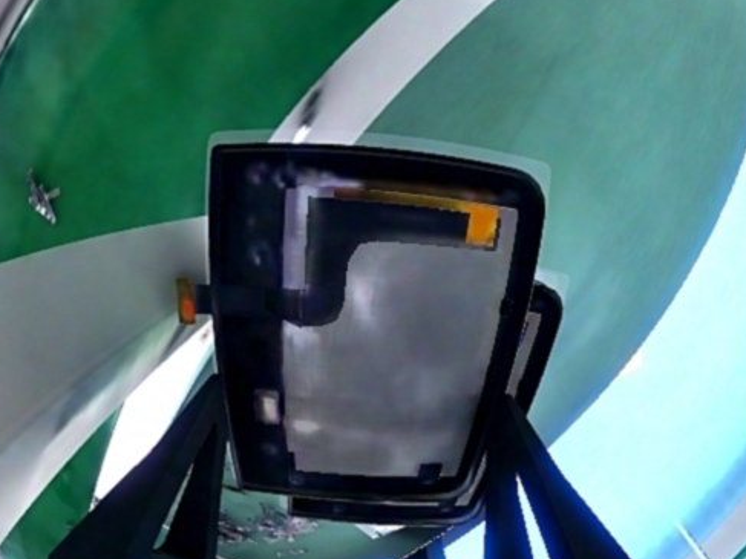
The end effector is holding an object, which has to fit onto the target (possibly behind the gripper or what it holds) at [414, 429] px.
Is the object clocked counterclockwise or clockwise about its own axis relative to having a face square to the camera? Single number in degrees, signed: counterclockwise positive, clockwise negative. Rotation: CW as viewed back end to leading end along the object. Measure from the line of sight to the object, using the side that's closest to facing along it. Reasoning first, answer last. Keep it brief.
Across its leading end, its midline runs from (211, 342) to (514, 363)
Square to the camera, that would run from (213, 355) to (517, 351)
So it's rolled about 5° clockwise
=> -5

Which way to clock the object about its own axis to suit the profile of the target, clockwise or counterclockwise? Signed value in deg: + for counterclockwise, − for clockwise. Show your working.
Across its leading end, its midline runs from (211, 342) to (514, 363)
Matched to the target, that would run from (210, 332) to (511, 372)
So it's rolled about 4° counterclockwise
=> -4

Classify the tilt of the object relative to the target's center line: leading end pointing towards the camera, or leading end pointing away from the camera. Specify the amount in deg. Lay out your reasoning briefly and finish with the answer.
Leading end at (365, 356)
10 mm back along its center line: (365, 372)
If it were straight, that would be at (366, 371)
The difference has a component of 0.9 px away from the camera
At about 3.12 px/mm, that's 0.9 / 3.12 = 0.3 mm
Its back end leans asin(0.3 / 10) = 2° that way, so its leading end points towards the camera
=> Towards, 2°

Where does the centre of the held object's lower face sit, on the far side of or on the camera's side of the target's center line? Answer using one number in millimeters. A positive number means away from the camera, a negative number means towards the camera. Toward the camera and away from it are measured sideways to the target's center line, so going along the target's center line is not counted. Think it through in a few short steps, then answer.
Leading end at (365, 356), target at (414, 429)
Gap along the axis ≈ 5.2 mm
Pushed straight on, it lands at (365, 349)
Its miss has a component of 86.9 px towards the camera
Scale that way ≈ 2.44 px/mm
Offset = 86.9 / 2.44 = 35.6 mm
=> -35.6

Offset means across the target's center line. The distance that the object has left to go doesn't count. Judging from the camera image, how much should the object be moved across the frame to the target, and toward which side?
12.0 mm toward the right

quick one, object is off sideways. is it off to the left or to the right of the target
to the left

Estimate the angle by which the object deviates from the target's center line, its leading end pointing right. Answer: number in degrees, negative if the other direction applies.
1
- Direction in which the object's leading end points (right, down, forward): [-0.01, -0.33, 0.94]
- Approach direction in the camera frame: [-0.03, -0.30, 0.95]
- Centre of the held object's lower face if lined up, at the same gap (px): (416, 437)
